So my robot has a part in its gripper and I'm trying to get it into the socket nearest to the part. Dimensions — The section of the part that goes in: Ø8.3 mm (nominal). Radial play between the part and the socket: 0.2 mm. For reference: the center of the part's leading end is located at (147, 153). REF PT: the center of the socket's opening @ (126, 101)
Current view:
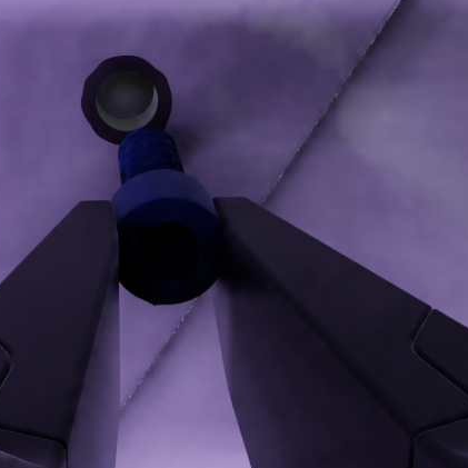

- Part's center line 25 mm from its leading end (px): (165, 238)
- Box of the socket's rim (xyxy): [95, 70, 158, 132]
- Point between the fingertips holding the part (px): (152, 242)
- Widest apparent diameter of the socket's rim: 63 px
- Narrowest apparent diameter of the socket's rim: 61 px
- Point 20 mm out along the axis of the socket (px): (132, 130)

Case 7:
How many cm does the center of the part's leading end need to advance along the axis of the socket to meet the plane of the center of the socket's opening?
Hard to tell from nearly end-on: about 0 to 1.2 cm. A look from the side would settle it.
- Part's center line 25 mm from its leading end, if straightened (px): (160, 204)
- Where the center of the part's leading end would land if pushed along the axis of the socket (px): (146, 150)

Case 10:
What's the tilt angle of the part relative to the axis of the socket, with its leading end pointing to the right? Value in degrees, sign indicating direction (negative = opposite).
-1

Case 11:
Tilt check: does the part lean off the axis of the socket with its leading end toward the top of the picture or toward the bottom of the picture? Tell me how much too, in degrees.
Up, 9°

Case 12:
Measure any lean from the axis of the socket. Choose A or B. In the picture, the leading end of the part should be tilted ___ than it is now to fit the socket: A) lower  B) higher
A

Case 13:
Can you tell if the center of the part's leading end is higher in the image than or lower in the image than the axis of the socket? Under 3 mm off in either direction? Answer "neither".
Lower
